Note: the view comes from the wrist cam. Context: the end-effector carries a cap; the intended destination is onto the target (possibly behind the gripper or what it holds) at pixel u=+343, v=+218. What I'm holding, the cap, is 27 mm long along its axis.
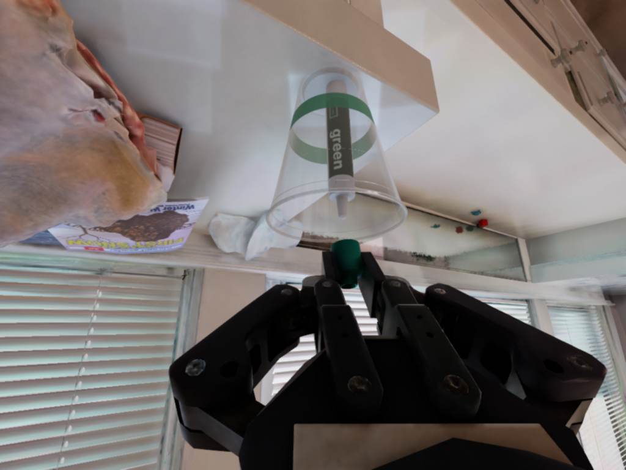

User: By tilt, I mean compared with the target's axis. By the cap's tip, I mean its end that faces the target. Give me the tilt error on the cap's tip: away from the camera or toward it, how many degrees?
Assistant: Away from the camera, 13°
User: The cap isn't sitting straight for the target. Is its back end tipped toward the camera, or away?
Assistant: Toward
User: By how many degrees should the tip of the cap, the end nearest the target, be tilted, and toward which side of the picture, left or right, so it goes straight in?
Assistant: 2° to the right
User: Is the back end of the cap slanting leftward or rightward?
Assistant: It slants rightward.
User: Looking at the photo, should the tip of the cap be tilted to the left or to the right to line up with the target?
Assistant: To the right.
